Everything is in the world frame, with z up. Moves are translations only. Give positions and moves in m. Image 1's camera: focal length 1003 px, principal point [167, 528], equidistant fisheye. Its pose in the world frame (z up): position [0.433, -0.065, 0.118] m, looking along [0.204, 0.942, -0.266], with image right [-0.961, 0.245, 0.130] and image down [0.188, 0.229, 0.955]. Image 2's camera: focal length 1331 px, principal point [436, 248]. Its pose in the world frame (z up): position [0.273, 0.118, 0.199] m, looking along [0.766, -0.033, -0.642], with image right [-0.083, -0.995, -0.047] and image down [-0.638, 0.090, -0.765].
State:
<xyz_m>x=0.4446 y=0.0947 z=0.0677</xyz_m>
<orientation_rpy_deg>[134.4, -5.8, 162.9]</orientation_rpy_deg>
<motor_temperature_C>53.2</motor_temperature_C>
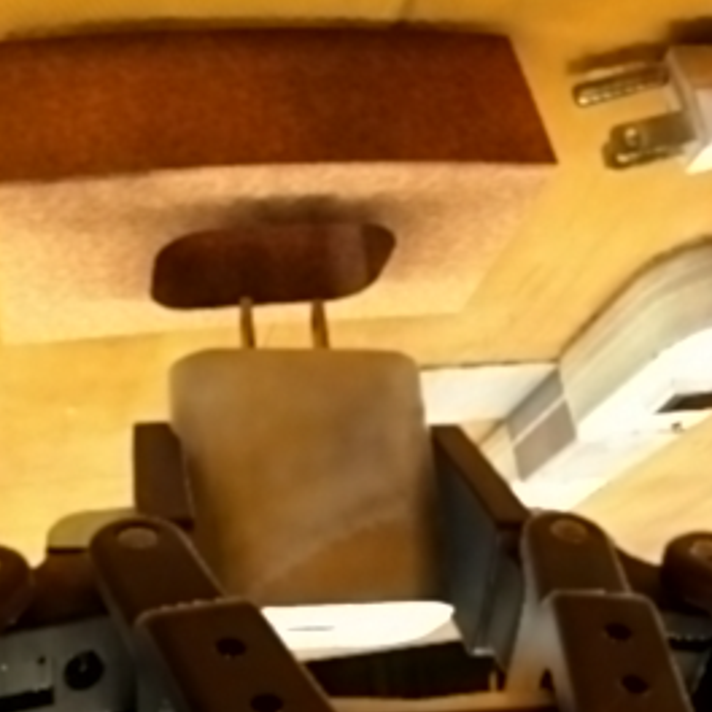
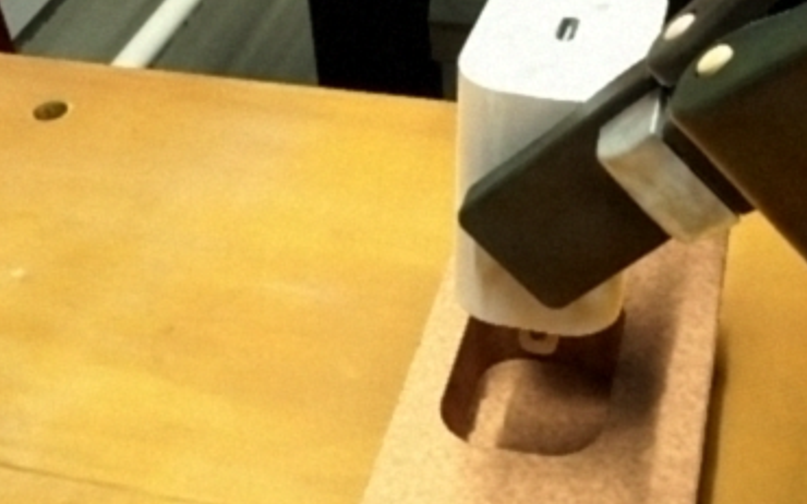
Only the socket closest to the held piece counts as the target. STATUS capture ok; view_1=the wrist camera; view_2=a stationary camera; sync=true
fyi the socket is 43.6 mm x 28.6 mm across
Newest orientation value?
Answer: [134.4, -5.8, 162.9]
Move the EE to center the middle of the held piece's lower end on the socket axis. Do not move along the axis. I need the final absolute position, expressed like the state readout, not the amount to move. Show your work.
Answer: Now at x=0.4446 y=0.0947 z=0.0677
Move by x=0.0003 y=0.0015 z=0.0000
x: 0.4446 + 0.0003 = 0.4449
y: 0.0947 + 0.0015 = 0.0962
z: 0.0677 + 0.0000 = 0.0677
Answer: x=0.4449 y=0.0962 z=0.0677
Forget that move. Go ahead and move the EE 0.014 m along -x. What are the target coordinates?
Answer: x=0.4306 y=0.0947 z=0.0677
